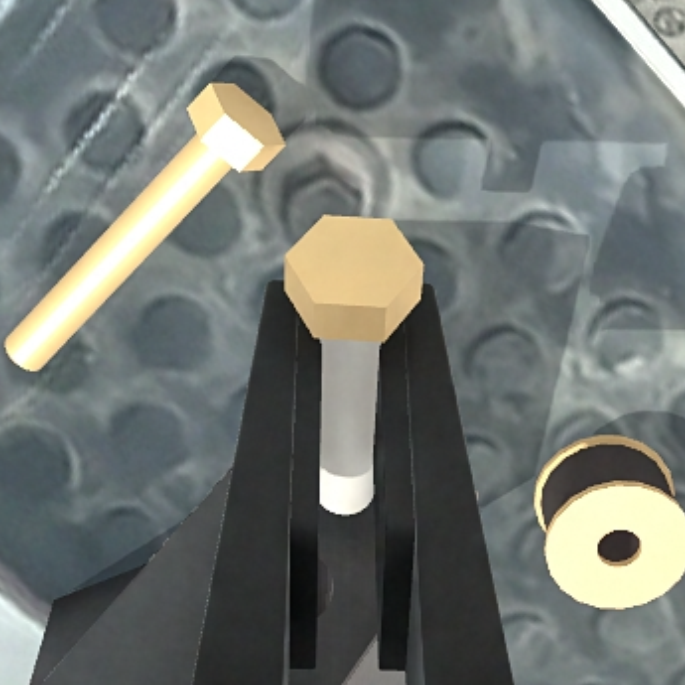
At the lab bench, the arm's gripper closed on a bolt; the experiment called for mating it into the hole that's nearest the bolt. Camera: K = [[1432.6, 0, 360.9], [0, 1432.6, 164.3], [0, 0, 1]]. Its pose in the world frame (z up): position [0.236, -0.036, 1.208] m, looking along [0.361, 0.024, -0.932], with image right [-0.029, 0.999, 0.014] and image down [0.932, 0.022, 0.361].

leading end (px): (344, 490)
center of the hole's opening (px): (286, 586)
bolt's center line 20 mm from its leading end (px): (348, 400)
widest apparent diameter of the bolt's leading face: 58 px
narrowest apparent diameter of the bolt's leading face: 49 px
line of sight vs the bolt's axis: 34°
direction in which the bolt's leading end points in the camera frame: [-0.03, 0.73, 0.68]
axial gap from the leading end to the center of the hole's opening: 7.3 mm
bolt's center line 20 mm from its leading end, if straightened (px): (349, 390)
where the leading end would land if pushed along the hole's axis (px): (343, 524)
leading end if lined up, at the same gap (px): (286, 553)

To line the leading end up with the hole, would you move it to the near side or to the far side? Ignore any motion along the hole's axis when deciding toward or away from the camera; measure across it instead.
near side

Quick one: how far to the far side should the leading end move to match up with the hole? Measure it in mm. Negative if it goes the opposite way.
-10.4

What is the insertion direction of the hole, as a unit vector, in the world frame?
[0.95, 0.00, -0.30]

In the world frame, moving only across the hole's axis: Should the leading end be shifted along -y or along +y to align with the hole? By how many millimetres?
7.5 mm -y

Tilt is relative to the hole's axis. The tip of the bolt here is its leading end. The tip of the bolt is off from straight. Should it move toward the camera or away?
toward

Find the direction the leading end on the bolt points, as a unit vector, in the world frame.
[0.93, 0.00, -0.37]

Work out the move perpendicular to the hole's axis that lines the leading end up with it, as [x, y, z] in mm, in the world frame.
[3.1, -7.5, 9.9]
